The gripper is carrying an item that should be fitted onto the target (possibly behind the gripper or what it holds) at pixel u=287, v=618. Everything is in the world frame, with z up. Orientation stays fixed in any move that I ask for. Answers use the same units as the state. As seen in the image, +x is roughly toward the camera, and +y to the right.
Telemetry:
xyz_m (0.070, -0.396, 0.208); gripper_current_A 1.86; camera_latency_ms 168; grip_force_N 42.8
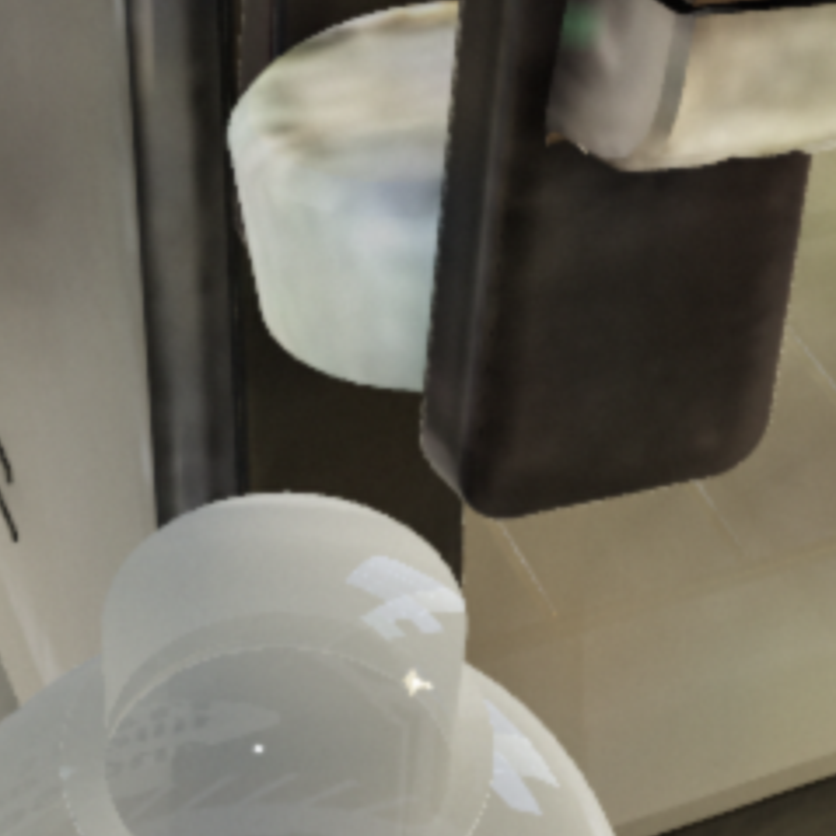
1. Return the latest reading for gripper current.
1.86 A
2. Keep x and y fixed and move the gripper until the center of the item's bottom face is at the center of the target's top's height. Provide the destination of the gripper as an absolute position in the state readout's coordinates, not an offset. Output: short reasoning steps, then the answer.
Now at (0.070, -0.396, 0.208)
Move by (0.000, 0.000, -0.021)
x: 0.070 + 0.000 = 0.070
y: -0.396 + 0.000 = -0.396
z: 0.208 - 0.021 = 0.187
Final answer: (0.070, -0.396, 0.187)
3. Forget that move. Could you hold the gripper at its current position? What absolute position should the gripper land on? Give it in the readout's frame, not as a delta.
(0.070, -0.396, 0.208)
